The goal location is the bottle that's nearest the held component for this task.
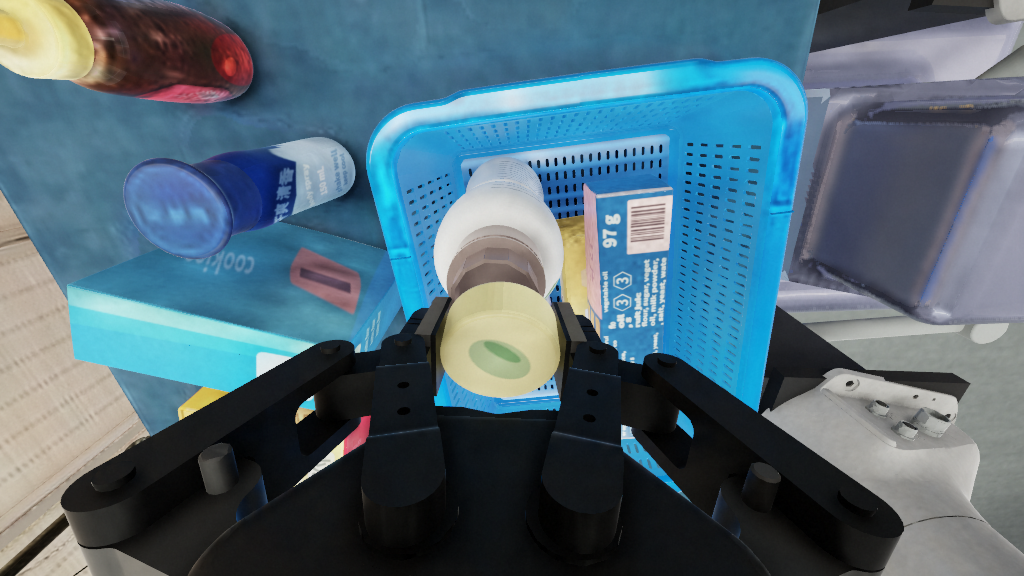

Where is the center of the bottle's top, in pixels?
(494, 300)
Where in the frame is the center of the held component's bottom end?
(501, 324)
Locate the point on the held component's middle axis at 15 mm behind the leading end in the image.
(500, 353)
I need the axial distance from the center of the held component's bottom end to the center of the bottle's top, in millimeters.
9.0 mm
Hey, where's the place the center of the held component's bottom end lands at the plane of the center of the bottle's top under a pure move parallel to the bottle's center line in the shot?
(502, 313)
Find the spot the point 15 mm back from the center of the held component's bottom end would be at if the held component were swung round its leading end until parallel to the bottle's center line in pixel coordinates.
(500, 346)
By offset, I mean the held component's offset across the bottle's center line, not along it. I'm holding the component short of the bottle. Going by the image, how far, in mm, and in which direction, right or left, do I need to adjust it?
3.2 mm, left
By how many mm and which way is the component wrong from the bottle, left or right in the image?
3.2 mm right
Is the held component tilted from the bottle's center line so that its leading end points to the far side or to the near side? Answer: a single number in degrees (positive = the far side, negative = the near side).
-11
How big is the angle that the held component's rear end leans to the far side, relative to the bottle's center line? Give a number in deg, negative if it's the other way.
11
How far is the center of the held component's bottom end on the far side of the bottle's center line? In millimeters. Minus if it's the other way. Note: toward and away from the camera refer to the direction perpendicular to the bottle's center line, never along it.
5.2
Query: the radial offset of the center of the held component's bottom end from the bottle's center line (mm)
6.1 mm
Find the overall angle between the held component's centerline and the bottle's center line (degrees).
11°
